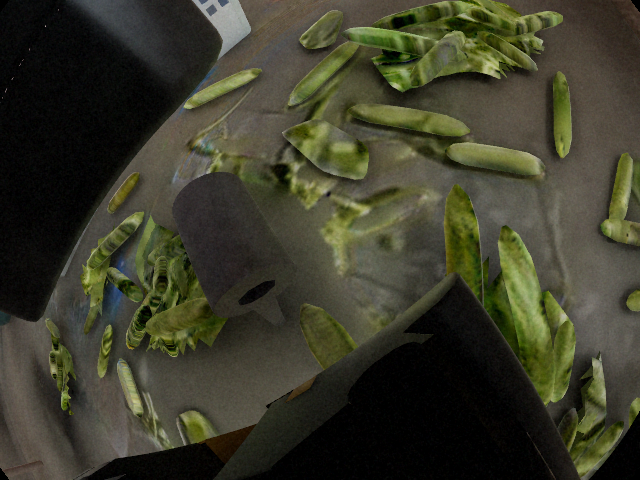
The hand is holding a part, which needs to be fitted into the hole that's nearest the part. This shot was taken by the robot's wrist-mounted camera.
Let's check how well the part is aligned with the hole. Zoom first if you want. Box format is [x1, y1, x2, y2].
[200, 240, 360, 400]
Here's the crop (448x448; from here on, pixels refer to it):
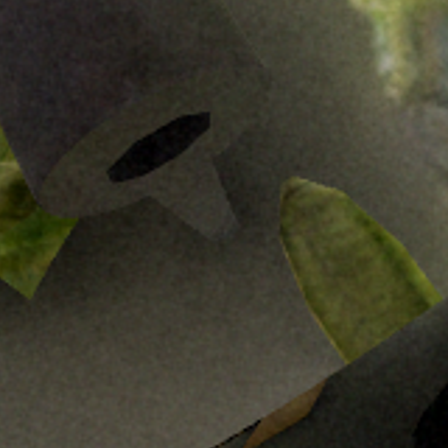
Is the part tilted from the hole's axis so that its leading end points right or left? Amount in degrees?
left, 1°
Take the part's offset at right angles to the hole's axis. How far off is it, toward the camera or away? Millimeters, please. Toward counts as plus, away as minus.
-6.3 mm
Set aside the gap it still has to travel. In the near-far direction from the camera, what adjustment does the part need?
Move it nearer the camera.
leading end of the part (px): [287, 181]
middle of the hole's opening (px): [159, 148]
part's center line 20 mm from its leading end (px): [384, 319]
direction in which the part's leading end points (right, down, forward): [-0.57, -0.75, 0.34]
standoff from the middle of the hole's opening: 0.96 cm
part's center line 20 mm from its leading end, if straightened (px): [381, 321]
